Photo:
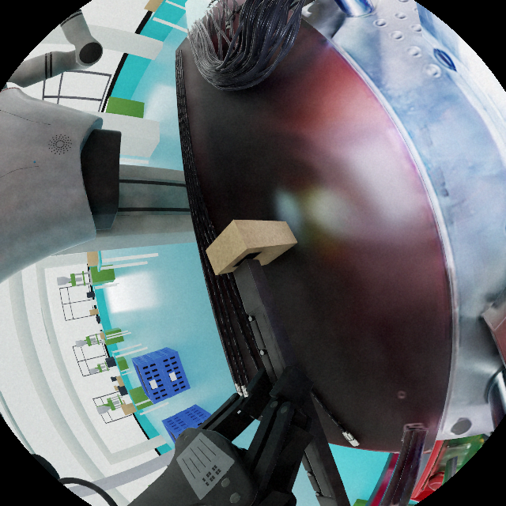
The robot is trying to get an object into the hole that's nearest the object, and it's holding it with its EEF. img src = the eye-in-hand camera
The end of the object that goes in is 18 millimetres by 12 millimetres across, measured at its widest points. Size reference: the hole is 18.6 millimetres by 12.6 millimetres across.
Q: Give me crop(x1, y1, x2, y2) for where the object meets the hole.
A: crop(190, 220, 320, 350)
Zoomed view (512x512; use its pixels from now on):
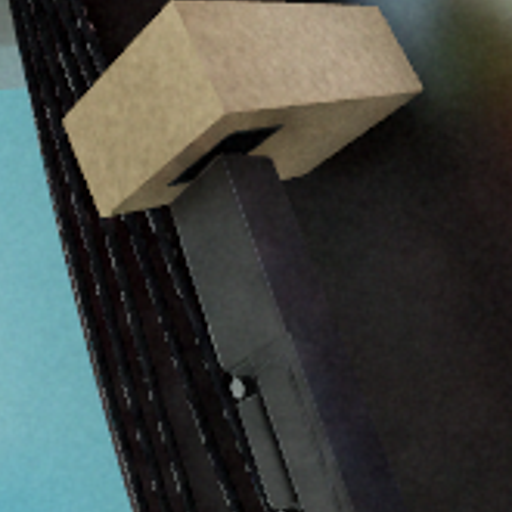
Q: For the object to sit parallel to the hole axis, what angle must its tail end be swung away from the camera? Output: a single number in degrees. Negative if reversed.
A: 10.5
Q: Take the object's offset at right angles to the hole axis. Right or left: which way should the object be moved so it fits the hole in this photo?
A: right
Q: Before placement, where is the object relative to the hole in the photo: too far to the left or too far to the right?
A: It's too far to the left.
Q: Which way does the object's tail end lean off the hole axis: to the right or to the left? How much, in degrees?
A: Left, 5.1°
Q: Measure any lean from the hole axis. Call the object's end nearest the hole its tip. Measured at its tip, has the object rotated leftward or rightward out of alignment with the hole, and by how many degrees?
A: Rightward, 5.1°
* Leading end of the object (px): [218, 178]
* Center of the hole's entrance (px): [224, 156]
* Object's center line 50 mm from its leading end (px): [314, 449]
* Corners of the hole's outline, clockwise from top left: [169, 184], [230, 134], [280, 127], [219, 175]
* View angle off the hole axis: 75.0°
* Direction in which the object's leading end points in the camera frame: [-0.31, -0.84, 0.45]
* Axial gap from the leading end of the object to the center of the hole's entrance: 3.3 mm
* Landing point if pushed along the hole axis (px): [211, 162]
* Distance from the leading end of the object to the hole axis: 2.6 mm
